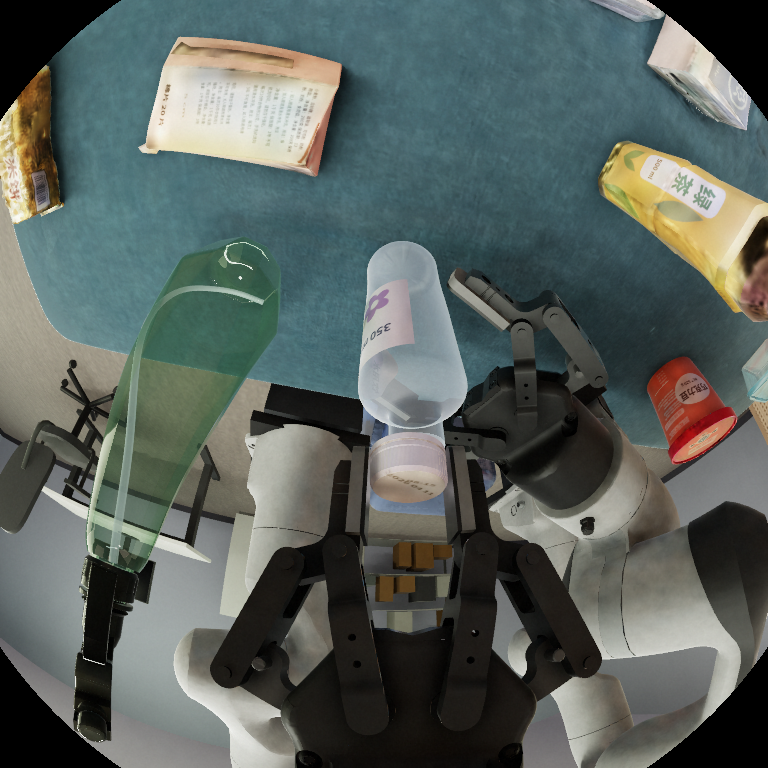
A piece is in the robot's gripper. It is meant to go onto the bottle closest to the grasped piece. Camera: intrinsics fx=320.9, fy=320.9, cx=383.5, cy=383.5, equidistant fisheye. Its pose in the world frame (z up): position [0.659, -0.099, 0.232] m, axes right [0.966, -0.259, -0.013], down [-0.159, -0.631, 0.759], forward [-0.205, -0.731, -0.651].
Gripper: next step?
Swing the piece's rear end 4° farther from the camera, pivoting on its leading end. Move the piece 4.3 mm right. Then guide it straight on.
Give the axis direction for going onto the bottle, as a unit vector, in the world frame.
[0.00, 0.00, -1.00]
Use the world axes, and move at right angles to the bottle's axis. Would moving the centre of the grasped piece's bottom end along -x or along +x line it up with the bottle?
+x
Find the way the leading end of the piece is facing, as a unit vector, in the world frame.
[-0.01, -0.08, -1.00]
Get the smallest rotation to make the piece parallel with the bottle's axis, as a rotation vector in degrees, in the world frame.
[4, -1, 0]
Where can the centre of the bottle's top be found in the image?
(417, 447)
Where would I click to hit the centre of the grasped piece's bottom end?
(407, 453)
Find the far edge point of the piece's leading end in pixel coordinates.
(408, 472)
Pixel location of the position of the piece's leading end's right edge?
(445, 452)
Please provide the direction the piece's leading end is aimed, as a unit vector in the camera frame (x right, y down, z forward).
[0.02, -0.71, 0.71]
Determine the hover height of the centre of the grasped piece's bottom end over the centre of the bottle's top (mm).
3.3 mm
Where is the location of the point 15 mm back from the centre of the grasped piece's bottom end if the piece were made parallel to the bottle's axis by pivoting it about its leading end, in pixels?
(408, 485)
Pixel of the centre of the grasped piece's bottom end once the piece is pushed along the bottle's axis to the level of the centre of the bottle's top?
(407, 447)
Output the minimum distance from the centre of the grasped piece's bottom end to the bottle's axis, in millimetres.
4.4 mm
